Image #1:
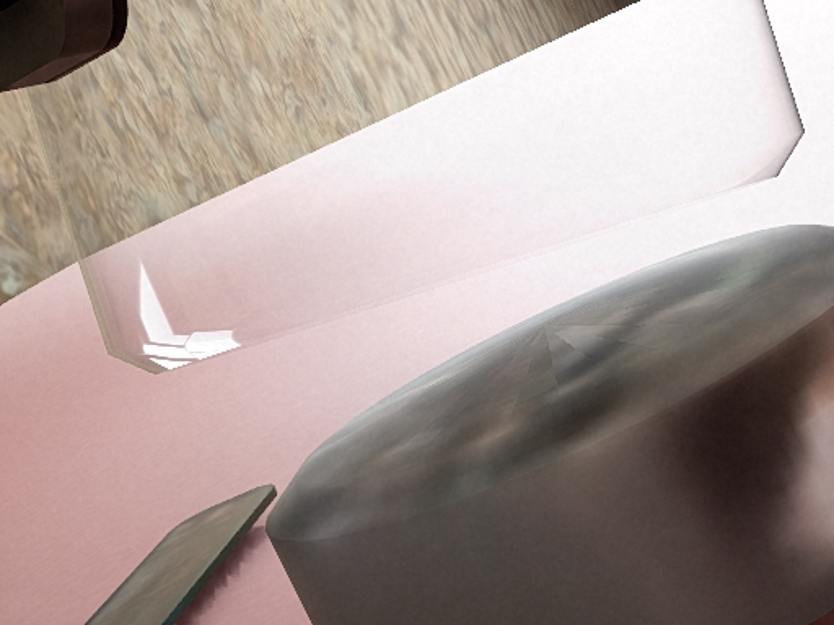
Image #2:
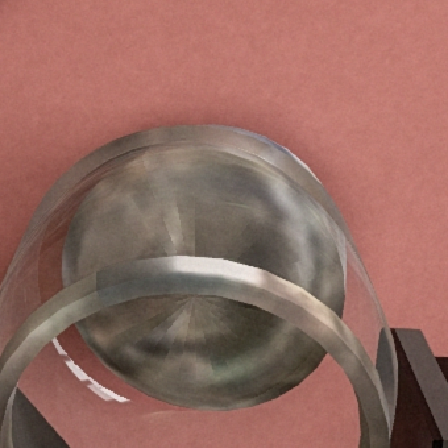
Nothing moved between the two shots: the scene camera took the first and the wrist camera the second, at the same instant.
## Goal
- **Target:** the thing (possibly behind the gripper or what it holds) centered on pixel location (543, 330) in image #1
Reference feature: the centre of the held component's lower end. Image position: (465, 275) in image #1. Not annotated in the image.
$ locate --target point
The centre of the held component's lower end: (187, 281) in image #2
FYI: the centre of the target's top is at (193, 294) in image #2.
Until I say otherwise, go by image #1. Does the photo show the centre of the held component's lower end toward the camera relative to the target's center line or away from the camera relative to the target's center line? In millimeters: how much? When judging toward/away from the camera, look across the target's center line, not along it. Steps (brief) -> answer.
Image #1: leading end at (465, 275), target at (543, 330)
Image #2: leading end at (187, 281), target at (193, 294)
Let g be the gap along the axis, d the offset away from image #1's camera, and s the offset to the right in image #1
s ≈ -4.8 mm
In image #1 it looks 8.7 mm out along the axis: 0.99 g + 0.15 d = 8.7
In image #2 it looks -2.2 mm out along the axis: 0.48 g - 0.82 d + 0.32 s = -2.2
Solving: g = 8.0 mm, d = 5.5 mm
=> 5.5 mm away
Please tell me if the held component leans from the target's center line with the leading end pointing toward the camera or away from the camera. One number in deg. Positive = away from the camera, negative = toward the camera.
-6
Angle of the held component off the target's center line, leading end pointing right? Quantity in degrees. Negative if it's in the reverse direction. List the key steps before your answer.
Leading end at (465, 275)
20 mm back along its center line: (407, 94)
If it were straight, that would be at (382, 104)
The difference has a component of 26.6 px right
At about 9.57 px/mm, that's 26.6 / 9.57 = 2.8 mm
Its back end leans asin(2.8 / 20) = 8° that way, so its leading end points left
=> -8
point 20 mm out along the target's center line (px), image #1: (459, 156)
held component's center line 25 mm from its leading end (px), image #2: (186, 337)
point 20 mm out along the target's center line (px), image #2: (177, 336)
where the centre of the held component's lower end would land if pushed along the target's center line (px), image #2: (193, 266)
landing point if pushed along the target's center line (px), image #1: (498, 343)
